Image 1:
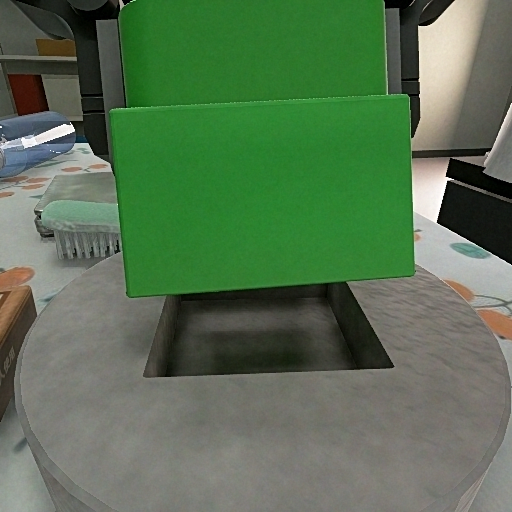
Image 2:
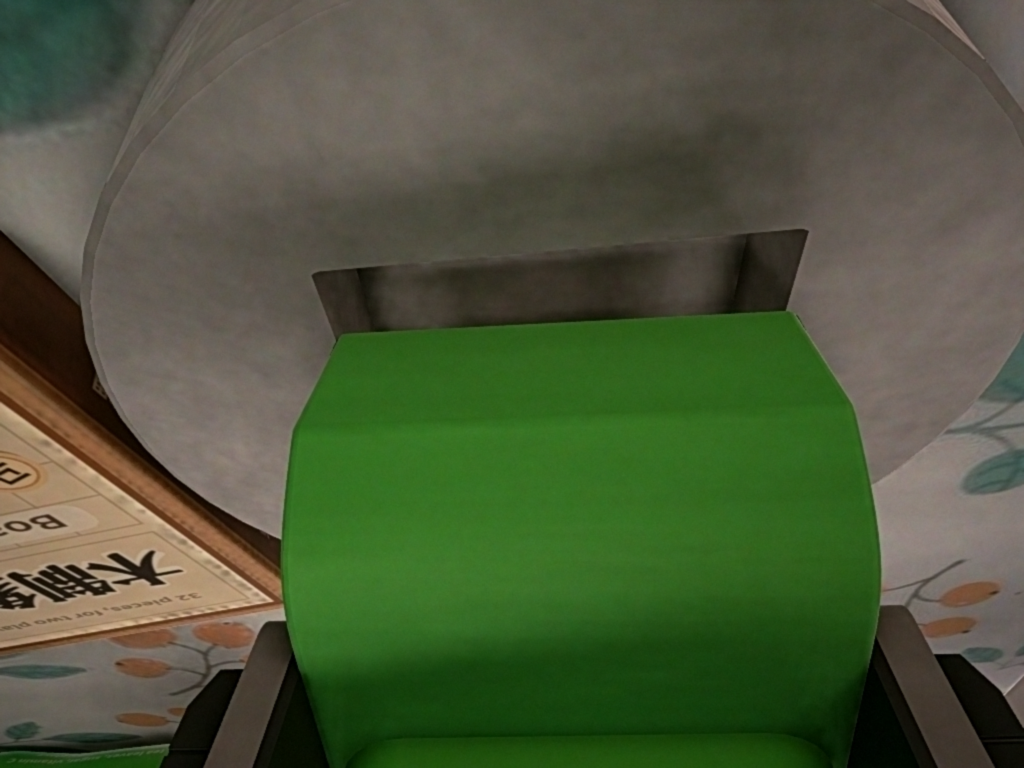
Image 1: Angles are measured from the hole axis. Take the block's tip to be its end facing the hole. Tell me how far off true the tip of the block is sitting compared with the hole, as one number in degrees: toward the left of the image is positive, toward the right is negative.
-5°

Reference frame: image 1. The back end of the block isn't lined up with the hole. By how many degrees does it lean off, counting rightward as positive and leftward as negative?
-5°

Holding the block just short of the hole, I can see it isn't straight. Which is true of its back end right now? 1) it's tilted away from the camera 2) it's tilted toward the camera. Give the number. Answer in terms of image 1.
1

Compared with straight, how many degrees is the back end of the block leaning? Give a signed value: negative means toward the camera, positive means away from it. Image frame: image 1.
+22°

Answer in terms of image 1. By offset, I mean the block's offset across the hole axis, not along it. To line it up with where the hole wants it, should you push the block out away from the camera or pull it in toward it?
Push out
